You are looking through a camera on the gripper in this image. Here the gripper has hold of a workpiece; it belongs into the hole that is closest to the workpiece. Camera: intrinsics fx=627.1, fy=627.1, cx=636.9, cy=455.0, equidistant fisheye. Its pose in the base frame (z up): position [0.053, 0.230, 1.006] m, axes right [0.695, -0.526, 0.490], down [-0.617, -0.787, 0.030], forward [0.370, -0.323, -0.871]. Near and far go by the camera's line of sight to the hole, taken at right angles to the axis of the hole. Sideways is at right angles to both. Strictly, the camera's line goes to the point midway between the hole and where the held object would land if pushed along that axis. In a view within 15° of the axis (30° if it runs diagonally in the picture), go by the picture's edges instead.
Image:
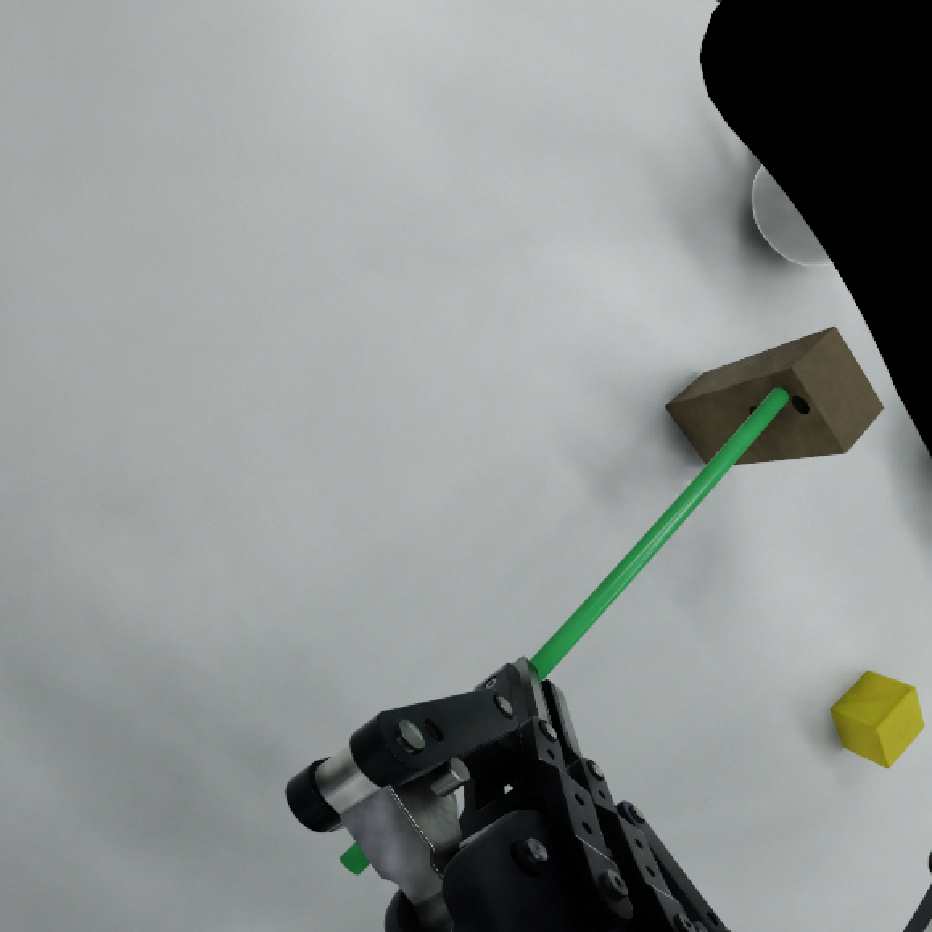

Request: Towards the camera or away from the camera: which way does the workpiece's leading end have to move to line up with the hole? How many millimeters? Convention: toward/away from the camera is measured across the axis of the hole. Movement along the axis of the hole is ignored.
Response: 0.3 mm towards

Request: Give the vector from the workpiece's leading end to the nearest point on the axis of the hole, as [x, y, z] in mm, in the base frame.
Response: [0.0, -8.0, 4.4]

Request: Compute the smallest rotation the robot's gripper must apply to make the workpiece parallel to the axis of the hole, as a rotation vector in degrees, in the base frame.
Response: [0, -6, -2]

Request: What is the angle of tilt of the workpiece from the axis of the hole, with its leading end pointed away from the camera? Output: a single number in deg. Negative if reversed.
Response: 4

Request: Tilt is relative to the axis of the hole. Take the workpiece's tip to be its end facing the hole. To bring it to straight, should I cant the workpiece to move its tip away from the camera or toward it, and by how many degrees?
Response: Tip toward the camera, 4°

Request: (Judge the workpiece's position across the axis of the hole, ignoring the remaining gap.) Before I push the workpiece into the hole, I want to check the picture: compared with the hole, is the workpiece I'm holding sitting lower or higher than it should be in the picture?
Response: higher

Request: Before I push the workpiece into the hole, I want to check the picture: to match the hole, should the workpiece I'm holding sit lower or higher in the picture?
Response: lower

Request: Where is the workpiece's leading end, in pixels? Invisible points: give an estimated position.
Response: (780, 394)

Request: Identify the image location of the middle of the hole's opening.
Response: (800, 404)

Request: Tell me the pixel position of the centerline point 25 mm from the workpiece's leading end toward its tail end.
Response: (750, 430)

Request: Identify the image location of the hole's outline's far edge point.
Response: (795, 409)

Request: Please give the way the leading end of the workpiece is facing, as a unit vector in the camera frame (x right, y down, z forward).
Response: [0.63, -0.64, 0.44]

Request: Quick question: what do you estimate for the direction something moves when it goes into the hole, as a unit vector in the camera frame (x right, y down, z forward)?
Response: [0.70, -0.62, 0.37]

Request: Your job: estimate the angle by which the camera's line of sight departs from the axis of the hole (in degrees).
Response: 54

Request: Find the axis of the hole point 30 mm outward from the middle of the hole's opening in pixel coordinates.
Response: (758, 447)

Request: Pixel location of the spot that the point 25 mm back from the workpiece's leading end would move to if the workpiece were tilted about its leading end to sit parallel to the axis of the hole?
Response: (745, 429)

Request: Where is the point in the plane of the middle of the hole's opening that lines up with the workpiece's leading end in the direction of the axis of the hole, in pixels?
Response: (785, 390)
